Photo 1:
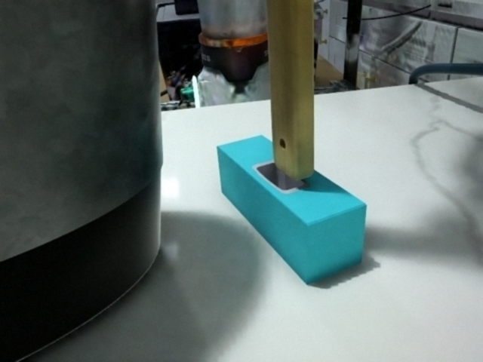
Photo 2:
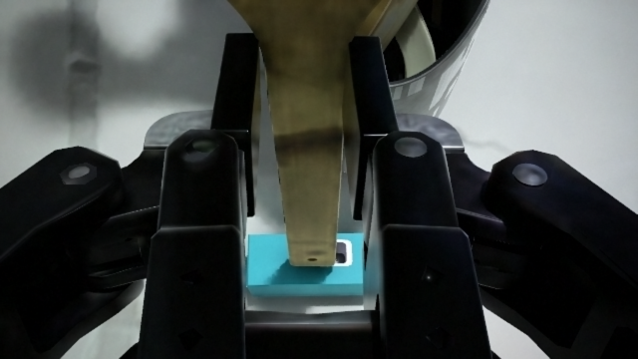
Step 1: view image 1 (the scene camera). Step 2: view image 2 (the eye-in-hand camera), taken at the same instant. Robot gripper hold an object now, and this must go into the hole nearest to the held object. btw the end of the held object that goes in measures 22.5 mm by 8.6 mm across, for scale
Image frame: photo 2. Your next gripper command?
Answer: Move the object 4.5 mm right and 4.1 mm up in the image. Then push it straight in.
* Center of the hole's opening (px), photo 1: (278, 175)
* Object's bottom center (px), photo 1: (292, 172)
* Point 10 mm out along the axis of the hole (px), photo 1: (278, 155)
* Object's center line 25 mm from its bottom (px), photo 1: (290, 116)
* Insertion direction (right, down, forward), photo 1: [0.07, 0.88, 0.48]
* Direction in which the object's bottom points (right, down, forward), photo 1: [0.09, 0.88, 0.47]
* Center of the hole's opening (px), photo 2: (321, 252)
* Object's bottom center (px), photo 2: (312, 259)
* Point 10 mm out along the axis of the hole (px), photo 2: (321, 247)
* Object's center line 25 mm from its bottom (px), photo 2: (312, 245)
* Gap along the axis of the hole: 2.5 mm
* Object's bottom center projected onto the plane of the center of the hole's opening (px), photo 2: (312, 260)
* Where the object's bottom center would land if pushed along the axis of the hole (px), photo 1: (292, 177)
